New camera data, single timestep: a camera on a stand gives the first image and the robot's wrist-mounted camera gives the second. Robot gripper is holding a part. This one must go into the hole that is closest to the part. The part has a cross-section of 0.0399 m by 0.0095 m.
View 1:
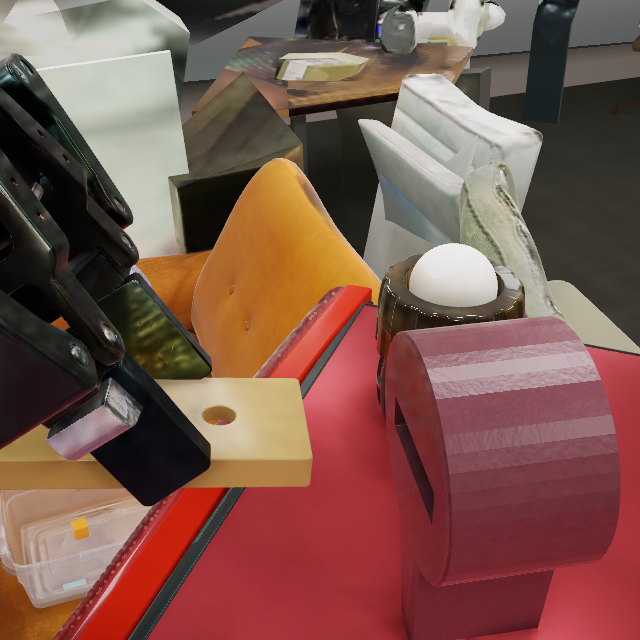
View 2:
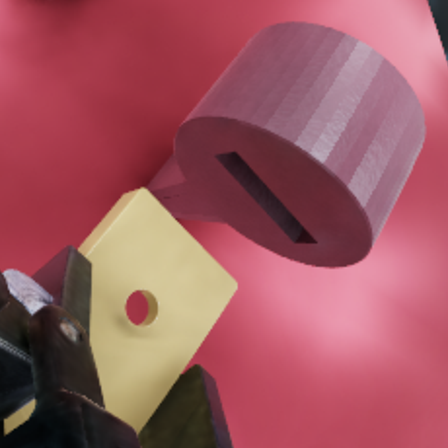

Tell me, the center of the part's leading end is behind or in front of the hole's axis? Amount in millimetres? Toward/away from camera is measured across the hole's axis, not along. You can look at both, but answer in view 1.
Behind, 10.9 mm
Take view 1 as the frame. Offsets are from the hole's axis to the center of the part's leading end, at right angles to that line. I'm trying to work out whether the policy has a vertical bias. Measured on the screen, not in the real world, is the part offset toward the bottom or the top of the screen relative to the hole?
Top
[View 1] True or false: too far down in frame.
False
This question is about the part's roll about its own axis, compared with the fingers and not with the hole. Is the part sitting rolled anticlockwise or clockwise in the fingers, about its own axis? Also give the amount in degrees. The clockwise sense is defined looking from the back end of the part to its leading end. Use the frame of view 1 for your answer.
Clockwise, 1°
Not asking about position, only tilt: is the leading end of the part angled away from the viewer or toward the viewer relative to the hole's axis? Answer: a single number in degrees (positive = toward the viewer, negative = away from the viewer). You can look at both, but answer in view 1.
-3
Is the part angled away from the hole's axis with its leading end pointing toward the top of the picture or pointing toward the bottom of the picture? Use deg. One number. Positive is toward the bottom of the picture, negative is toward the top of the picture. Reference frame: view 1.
7
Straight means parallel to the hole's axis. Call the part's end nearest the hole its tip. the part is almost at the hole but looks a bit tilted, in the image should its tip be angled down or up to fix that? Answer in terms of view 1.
its tip should be angled up.
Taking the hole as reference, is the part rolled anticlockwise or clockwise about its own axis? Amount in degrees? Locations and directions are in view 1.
Anticlockwise, 3°
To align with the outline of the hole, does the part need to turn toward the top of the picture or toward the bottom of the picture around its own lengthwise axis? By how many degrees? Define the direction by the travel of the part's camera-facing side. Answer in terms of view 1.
Down, 3°
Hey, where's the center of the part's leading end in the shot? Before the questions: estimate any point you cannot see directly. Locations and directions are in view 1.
(304,429)
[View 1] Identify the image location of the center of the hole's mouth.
(412,456)
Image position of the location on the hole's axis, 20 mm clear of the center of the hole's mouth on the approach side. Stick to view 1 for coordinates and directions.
(341,465)
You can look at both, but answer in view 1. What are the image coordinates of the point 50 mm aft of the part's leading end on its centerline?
(126,428)
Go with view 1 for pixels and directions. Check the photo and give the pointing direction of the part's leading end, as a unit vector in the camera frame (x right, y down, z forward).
[0.99, 0.02, 0.15]
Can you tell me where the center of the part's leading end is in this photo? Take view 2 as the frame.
(183,239)
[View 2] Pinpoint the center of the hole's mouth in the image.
(267,200)
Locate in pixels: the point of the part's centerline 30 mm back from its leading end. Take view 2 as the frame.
(120,324)
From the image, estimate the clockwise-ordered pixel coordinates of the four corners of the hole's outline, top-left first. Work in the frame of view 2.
(213,155), (235,151), (318,243), (294,243)
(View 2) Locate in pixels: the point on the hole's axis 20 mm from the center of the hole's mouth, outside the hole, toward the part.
(232,252)
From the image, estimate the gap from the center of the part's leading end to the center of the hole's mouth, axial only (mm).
28.0 mm
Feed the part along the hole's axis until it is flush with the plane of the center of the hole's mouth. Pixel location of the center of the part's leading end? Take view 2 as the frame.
(238,165)
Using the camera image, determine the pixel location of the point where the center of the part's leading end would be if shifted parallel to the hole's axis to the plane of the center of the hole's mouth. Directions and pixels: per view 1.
(399,417)
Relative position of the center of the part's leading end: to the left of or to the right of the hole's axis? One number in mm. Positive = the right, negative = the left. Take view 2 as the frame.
-13.1
